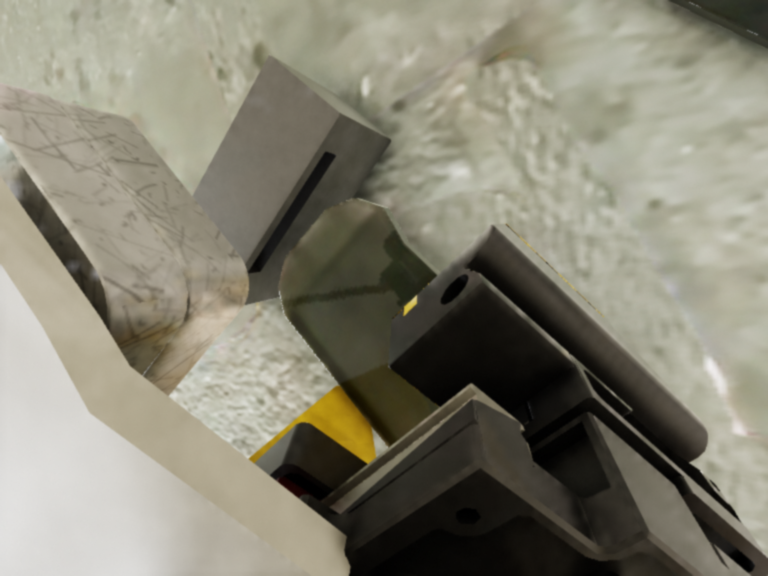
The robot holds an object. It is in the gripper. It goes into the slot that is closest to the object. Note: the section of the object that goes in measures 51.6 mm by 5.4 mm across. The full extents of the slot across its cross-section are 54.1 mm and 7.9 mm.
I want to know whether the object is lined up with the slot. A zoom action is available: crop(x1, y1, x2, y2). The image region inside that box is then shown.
crop(190, 70, 460, 340)
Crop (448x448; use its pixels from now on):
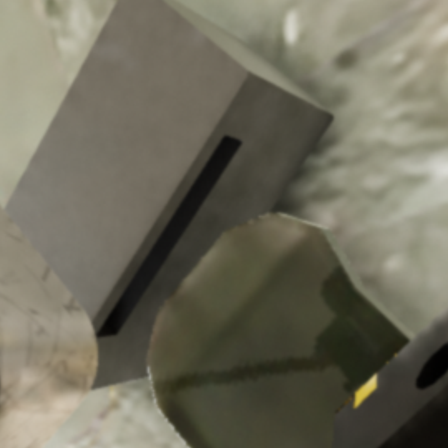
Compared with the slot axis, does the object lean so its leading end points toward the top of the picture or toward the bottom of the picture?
Up
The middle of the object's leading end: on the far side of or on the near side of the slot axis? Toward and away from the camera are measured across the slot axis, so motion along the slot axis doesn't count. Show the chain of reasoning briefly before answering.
Leading end at (193, 272), slot at (166, 242)
Gap along the axis ≈ 7.1 mm
Pushed straight in, it lands at (172, 252)
Its miss has a component of 10.9 px to the far side
Scale that way ≈ 2.08 px/mm
Offset = 10.9 / 2.08 = 5.2 mm
=> Far side
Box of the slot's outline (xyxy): [94, 134, 243, 337]
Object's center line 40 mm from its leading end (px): (310, 406)
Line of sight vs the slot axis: 63°
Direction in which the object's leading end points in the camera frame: [-0.65, -0.73, 0.20]
